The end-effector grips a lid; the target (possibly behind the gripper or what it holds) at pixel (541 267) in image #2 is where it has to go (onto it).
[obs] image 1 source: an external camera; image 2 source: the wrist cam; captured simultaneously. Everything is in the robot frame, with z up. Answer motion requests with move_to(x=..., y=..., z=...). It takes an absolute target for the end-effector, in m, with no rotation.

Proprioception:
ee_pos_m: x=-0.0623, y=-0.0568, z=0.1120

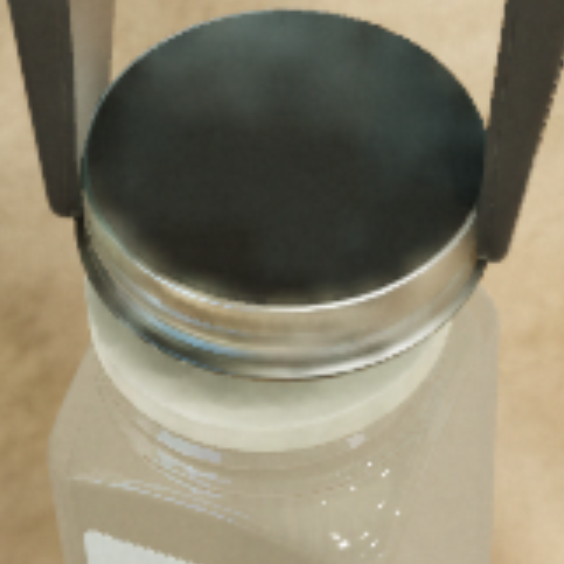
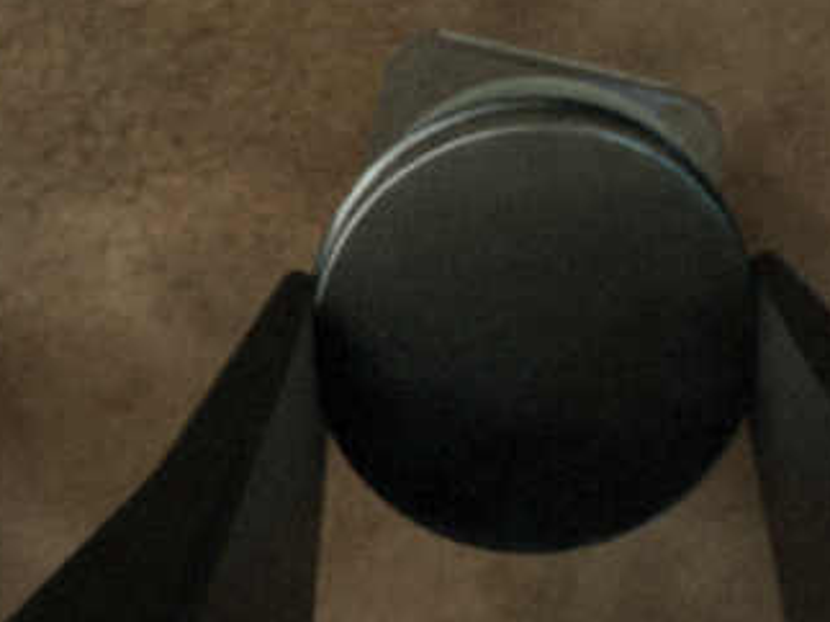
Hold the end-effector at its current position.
move_to(x=-0.0623, y=-0.0568, z=0.1120)
